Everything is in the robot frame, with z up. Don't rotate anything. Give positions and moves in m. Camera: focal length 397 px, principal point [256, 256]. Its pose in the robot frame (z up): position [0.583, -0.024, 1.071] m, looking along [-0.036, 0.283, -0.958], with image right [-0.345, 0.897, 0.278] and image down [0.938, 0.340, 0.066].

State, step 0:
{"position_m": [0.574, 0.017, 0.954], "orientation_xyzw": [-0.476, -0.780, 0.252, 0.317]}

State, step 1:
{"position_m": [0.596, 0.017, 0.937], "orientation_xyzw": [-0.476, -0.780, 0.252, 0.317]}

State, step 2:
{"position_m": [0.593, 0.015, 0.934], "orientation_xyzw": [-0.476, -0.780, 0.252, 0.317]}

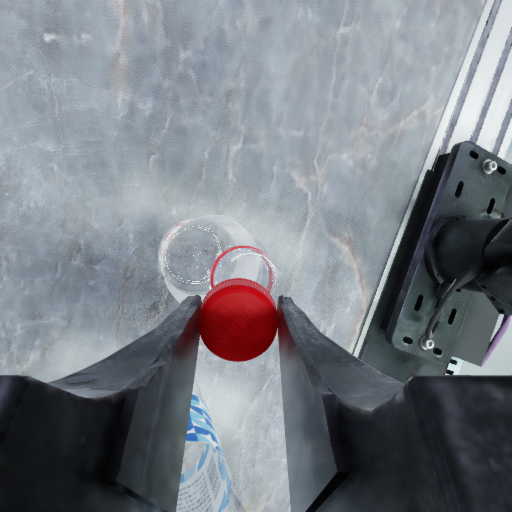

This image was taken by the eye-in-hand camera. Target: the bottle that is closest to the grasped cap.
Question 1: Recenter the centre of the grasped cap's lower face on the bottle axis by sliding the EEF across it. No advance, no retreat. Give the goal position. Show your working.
Now at [0.593, 0.015, 0.934]
Move by [-0.013, 0.003, 0.000]
x: 0.593 - 0.013 = 0.580
y: 0.015 + 0.003 = 0.018
z: 0.934 + 0.000 = 0.934
=> [0.580, 0.018, 0.934]
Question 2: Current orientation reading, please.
[-0.476, -0.780, 0.252, 0.317]
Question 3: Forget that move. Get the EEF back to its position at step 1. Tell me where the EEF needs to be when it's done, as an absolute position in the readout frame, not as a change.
[0.596, 0.017, 0.937]
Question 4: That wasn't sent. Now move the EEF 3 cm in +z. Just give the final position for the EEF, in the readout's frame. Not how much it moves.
[0.593, 0.015, 0.964]
